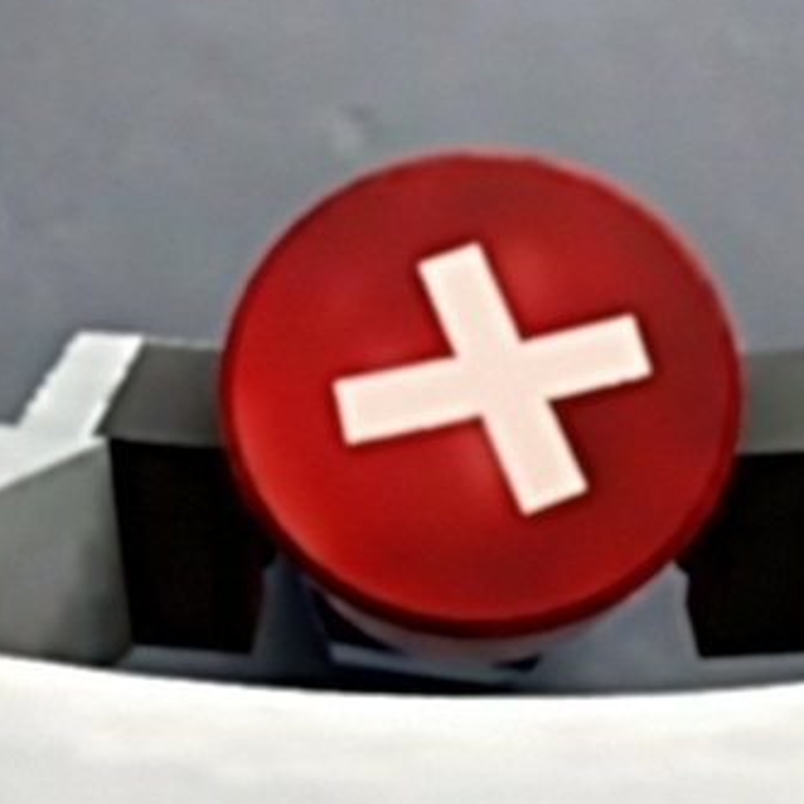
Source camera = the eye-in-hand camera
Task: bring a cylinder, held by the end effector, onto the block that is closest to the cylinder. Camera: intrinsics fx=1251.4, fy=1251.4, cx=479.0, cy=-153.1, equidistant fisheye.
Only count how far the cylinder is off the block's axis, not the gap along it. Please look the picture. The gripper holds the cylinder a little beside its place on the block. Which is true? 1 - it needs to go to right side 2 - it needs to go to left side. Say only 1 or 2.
2

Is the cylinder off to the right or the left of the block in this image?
The right

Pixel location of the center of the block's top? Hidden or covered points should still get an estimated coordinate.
(455, 495)

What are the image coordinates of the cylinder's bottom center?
(475, 479)

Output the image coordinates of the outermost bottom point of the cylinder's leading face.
(474, 665)

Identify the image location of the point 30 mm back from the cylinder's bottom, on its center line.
(481, 380)

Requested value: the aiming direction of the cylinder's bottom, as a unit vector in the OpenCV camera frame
[-0.02, 0.65, 0.76]

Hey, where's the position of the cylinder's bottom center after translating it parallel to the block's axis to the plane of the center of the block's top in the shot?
(468, 493)

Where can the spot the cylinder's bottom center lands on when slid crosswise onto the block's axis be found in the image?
(461, 482)
